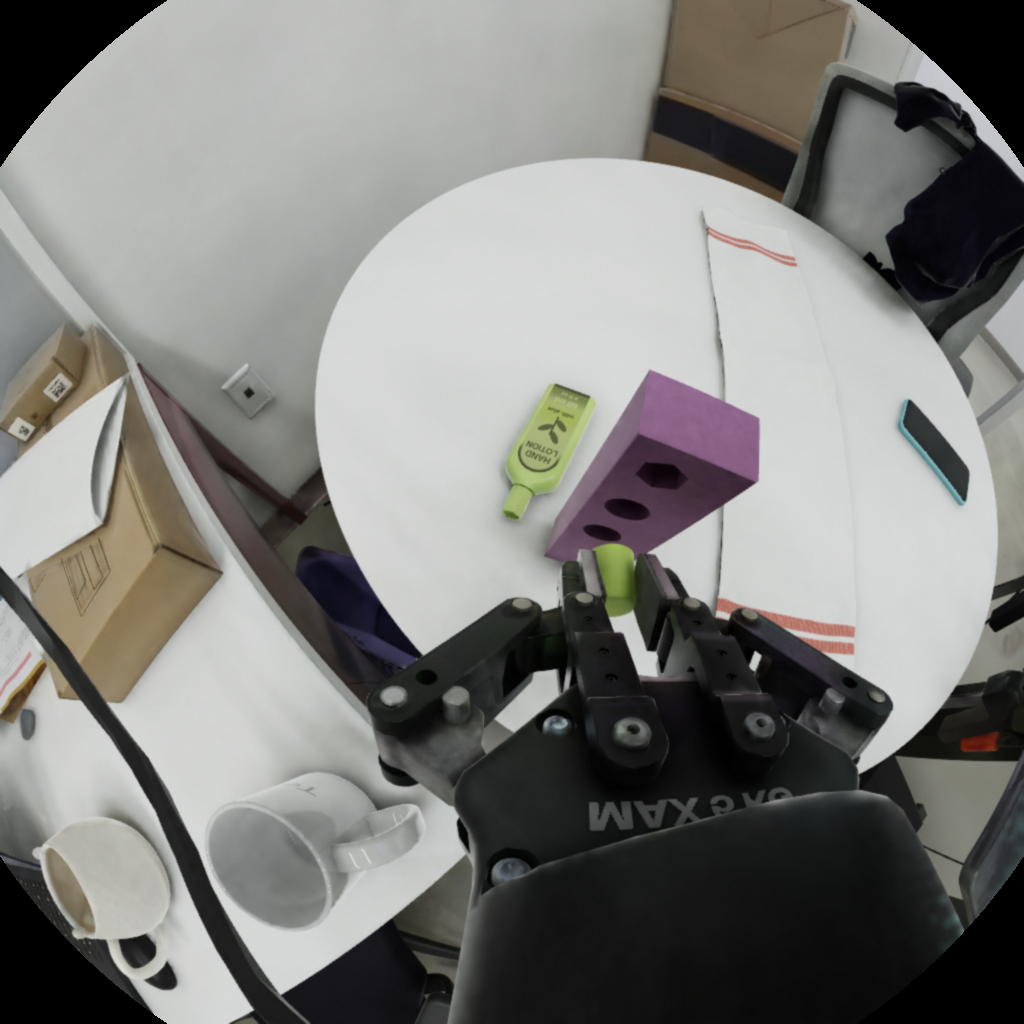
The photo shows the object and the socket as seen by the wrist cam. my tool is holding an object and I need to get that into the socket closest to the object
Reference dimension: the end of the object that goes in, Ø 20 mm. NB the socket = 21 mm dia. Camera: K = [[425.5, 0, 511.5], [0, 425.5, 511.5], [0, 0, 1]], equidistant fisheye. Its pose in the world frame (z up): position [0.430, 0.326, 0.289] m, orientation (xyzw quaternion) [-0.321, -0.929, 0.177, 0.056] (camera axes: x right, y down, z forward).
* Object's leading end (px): x=610, y=556
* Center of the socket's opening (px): x=627, y=509
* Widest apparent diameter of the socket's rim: 46 px
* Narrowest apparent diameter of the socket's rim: 19 px
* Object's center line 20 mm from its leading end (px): x=613, y=598
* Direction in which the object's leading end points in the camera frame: [0.07, -0.78, 0.62]
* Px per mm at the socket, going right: 2.2
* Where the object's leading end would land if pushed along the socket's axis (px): x=622, y=505
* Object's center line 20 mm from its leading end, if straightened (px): x=598, y=601
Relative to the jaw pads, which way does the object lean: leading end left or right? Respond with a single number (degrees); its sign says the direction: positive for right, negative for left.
-1
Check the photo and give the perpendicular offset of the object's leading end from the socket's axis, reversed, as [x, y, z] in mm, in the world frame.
[-1.7, 2.4, -3.1]
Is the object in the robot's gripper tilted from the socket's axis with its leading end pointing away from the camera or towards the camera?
Away
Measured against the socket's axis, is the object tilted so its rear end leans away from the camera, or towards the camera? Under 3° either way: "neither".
Towards
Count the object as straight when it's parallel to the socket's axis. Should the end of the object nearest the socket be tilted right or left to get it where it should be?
right
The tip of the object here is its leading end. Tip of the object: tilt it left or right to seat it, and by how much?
Right by 15°
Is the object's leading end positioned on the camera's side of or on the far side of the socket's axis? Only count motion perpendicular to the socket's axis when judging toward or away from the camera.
Camera's side
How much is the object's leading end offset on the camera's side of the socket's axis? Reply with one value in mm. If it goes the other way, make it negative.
3.5
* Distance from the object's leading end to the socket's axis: 4.2 mm
